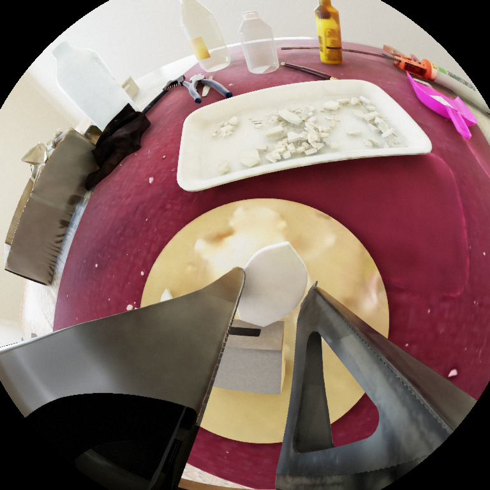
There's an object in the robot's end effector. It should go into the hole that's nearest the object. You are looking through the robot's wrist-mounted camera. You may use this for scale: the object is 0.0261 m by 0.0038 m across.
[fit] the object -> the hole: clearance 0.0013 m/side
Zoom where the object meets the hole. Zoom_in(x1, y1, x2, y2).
zoom_in(170, 180, 350, 360)
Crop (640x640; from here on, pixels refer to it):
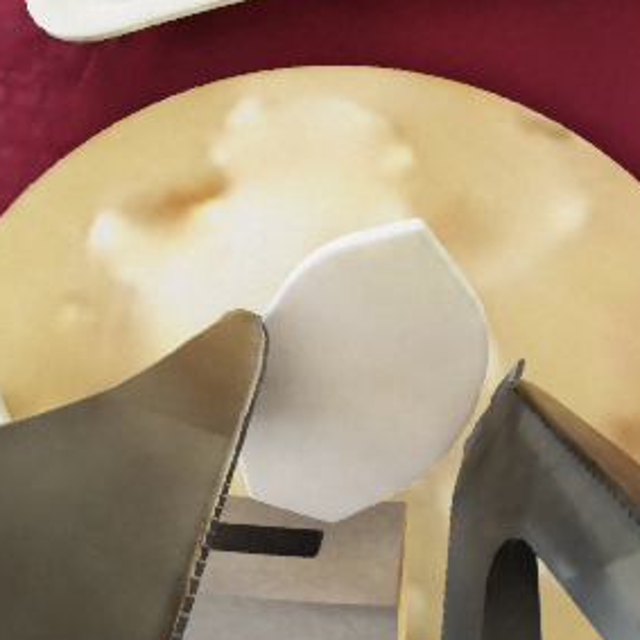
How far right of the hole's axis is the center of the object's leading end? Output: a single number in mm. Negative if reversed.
9.9
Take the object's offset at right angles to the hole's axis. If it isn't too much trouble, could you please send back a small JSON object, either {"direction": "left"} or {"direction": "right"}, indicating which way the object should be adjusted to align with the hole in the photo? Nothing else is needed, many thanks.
{"direction": "left"}
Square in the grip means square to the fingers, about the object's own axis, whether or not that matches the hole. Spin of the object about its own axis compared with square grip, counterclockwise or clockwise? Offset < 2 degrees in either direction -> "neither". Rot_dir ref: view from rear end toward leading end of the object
Clockwise
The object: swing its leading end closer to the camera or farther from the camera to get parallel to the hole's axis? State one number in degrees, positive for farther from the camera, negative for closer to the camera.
-17
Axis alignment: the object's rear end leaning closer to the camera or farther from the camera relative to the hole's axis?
Closer
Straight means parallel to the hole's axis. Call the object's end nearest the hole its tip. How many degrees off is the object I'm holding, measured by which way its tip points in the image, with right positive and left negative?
-22°
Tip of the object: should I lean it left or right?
Right.
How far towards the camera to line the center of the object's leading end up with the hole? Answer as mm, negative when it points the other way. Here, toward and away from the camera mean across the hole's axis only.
-4.7
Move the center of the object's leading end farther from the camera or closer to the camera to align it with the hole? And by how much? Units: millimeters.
Farther, 4.7 mm
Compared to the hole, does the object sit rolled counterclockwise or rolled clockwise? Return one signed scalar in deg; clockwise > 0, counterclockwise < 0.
-1
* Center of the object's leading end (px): (289, 505)
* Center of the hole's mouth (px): (218, 536)
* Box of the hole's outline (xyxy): [114, 513, 325, 558]
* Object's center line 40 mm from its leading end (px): (427, 240)
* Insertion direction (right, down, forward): [0.09, 0.98, 0.20]
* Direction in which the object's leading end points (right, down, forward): [-0.32, 0.85, 0.42]
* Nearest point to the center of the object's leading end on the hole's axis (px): (212, 494)
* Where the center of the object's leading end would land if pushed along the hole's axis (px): (293, 548)
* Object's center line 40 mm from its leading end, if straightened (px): (262, 192)
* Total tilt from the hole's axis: 28 degrees
